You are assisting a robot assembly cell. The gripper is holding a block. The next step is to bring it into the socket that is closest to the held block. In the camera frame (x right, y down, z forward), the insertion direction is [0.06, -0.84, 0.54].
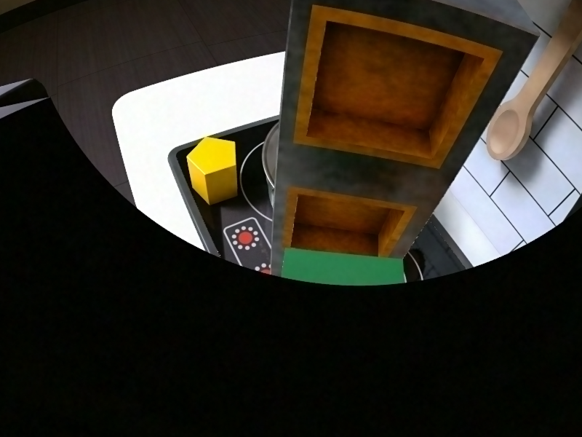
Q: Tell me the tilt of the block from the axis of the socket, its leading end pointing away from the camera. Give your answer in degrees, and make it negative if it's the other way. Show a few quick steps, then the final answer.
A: If it were straight, the block would be seen about 65° from end-on
It's seen about 60° from end-on
Its tail end leans 65 - 60 = 5° nearer to the camera, so its leading end points further from the camera
So: 5
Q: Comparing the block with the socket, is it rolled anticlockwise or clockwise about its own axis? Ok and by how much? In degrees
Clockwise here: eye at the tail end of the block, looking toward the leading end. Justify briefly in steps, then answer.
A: Across its leading end, its midline runs from [285, 277] to [390, 287]
Matched to the socket, that would run from [285, 275] to [389, 288]
So it's rolled about 4° anticlockwise
So: Anticlockwise, 4°
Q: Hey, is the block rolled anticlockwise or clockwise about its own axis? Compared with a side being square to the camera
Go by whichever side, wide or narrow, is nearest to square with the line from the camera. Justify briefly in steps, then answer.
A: Across its leading end, its midline runs from [285, 277] to [390, 287]
Square to the camera, that would run from [285, 279] to [391, 284]
So it's rolled about 5° clockwise
So: Clockwise
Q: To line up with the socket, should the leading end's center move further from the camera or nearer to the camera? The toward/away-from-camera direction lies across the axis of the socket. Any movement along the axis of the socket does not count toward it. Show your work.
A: Leading end at [338, 282], socket at [342, 230]
Gap along the axis ≈ 25.2 mm
Pushed straight in, it lands at [342, 223]
Its miss has a component of 6.8 px nearer to the camera
Scale that way ≈ 1.39 px/mm
Offset = 6.8 / 1.39 = 4.9 mm
So: Further
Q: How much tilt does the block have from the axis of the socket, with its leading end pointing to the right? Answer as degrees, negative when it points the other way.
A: -1
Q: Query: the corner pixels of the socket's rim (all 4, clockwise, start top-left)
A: [297, 193], [405, 210], [378, 259], [290, 247]
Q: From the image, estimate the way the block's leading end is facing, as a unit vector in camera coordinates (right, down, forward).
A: [0.03, -0.79, 0.61]
